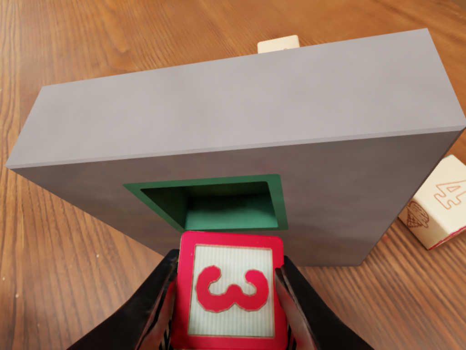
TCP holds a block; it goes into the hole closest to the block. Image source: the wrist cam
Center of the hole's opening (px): (217,210)
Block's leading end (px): (227,245)
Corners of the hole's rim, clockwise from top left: (138,188), (267,181), (278,227), (185,229)
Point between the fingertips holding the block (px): (228,267)
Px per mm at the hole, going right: 3.2
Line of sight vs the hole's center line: 69°
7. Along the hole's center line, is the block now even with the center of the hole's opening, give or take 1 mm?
No
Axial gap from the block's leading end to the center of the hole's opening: 8 mm
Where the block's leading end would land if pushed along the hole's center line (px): (229,222)
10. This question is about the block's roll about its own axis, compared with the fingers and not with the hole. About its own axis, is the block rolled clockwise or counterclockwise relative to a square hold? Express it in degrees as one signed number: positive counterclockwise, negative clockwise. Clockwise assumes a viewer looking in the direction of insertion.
-6
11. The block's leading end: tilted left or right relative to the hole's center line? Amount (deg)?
1° left
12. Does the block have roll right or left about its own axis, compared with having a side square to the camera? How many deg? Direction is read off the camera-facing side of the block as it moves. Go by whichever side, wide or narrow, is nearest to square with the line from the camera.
6° right
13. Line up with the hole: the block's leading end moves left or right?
Left
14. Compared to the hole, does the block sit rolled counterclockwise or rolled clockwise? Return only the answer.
Clockwise
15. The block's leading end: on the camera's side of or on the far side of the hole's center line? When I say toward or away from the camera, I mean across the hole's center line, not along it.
Far side
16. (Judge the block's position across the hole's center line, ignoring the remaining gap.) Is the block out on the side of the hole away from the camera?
Yes
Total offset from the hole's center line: 12 mm
